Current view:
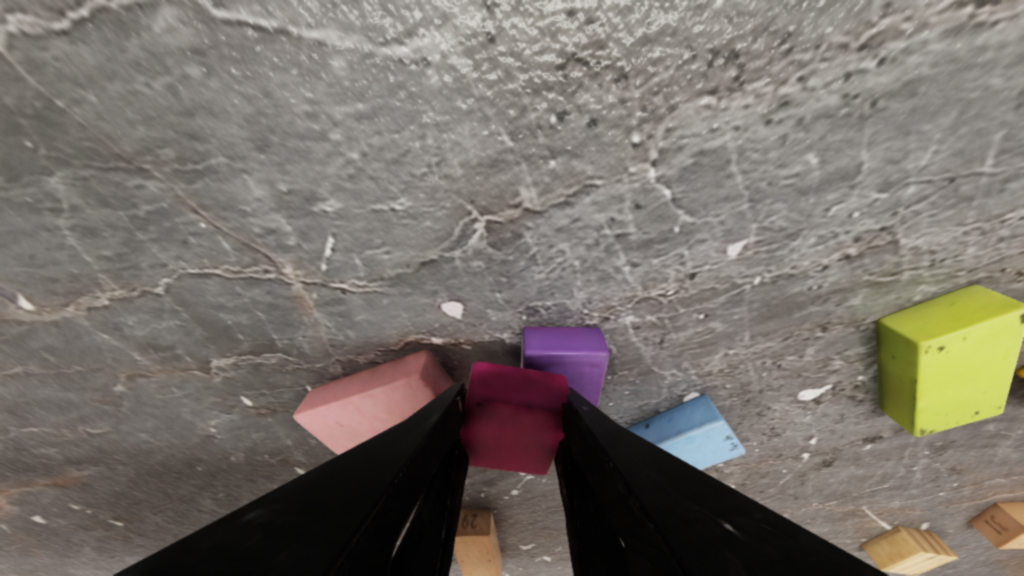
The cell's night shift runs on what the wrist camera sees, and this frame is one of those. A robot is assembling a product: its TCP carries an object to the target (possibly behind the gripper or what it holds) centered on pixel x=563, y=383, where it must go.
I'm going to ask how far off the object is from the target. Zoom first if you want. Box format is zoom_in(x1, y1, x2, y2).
zoom_in(390, 206, 760, 576)
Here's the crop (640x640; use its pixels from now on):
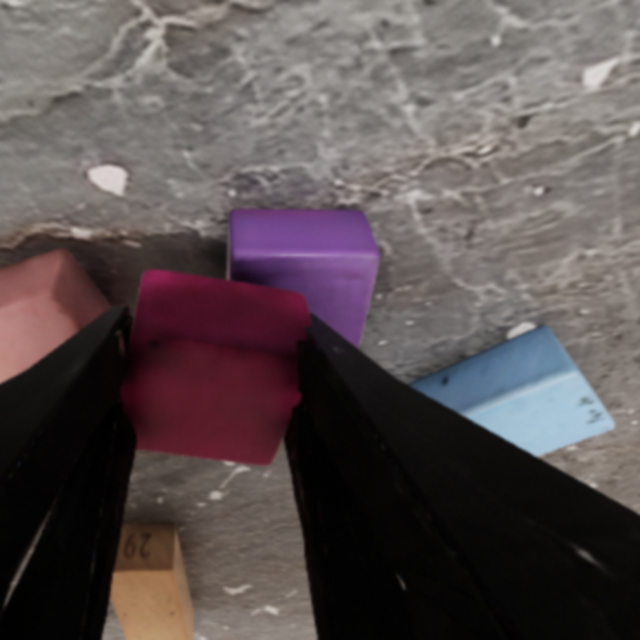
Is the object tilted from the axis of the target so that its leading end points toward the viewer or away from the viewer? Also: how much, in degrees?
2 degrees away
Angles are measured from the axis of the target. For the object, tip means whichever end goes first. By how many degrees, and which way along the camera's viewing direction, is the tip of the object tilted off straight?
2° away from the camera
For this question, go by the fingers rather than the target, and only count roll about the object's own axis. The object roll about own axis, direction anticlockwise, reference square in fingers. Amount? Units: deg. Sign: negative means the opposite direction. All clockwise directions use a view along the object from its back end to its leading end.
-12
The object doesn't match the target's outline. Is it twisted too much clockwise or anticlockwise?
clockwise
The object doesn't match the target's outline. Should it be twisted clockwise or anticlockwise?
anticlockwise
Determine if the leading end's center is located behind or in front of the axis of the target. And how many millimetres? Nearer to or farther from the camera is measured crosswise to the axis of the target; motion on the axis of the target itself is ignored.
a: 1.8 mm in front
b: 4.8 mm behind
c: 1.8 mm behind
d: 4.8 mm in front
d
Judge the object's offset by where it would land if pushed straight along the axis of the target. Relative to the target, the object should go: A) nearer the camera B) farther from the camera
B
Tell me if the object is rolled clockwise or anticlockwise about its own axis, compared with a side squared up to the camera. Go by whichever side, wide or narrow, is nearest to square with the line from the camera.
clockwise
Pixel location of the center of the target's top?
(299, 306)
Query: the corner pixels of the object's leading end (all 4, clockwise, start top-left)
(143, 264), (307, 290), (265, 396), (122, 375)
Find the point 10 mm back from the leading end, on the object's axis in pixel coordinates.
(209, 380)
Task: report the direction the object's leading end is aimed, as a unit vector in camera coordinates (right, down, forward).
[0.00, -0.48, 0.88]
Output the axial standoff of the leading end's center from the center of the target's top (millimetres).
10.1
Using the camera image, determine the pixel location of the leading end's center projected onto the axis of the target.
(306, 345)
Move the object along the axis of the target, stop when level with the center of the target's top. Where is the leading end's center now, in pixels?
(209, 296)
